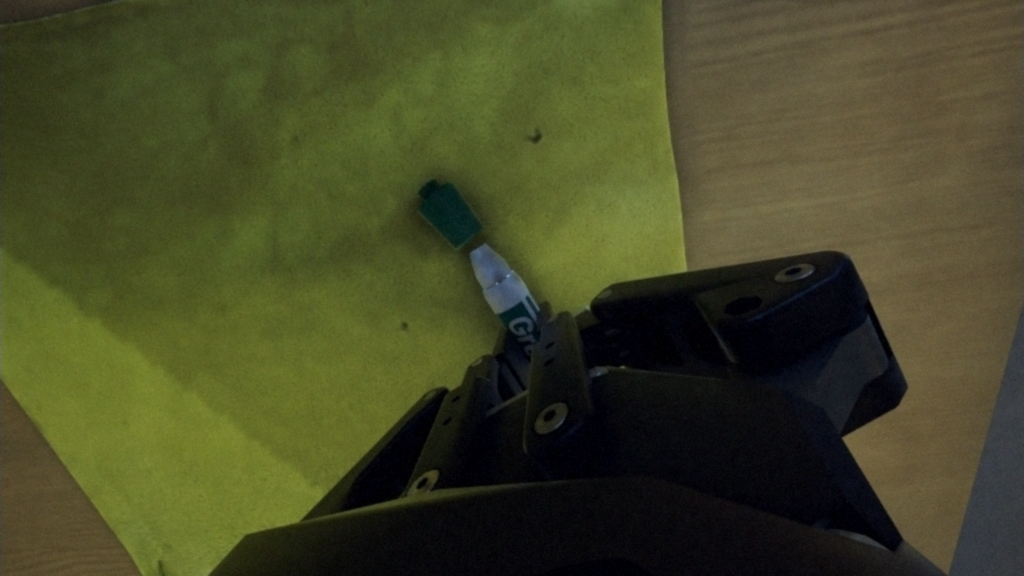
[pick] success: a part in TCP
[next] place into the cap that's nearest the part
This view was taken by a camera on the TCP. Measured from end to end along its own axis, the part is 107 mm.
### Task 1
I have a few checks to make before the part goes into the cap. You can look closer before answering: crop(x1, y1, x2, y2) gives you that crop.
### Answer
crop(420, 210, 560, 350)
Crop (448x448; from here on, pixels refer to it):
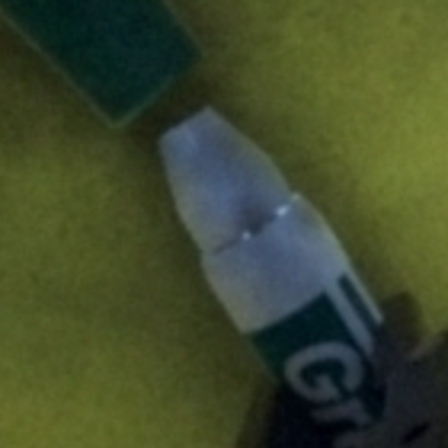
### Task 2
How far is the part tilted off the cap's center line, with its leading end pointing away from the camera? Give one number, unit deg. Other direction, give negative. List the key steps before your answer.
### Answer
Leading end at (183, 122)
30 mm back along its center line: (303, 308)
If it were straight, that would be at (324, 290)
The difference has a component of 2.2 px nearer to the camera
At about 1.86 px/mm, that's 2.2 / 1.86 = 1.2 mm
Its back end leans asin(1.2 / 30) = 2° that way, so its leading end points further from the camera
Answer: +2
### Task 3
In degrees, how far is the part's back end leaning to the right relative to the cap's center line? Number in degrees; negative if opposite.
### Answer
-7
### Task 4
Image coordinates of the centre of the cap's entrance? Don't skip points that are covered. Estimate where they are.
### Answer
(161, 92)
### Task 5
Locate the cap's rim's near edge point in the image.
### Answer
(162, 93)
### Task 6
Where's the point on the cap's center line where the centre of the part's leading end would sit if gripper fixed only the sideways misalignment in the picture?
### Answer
(184, 120)
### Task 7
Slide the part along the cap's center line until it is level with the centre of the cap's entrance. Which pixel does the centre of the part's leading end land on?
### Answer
(159, 94)
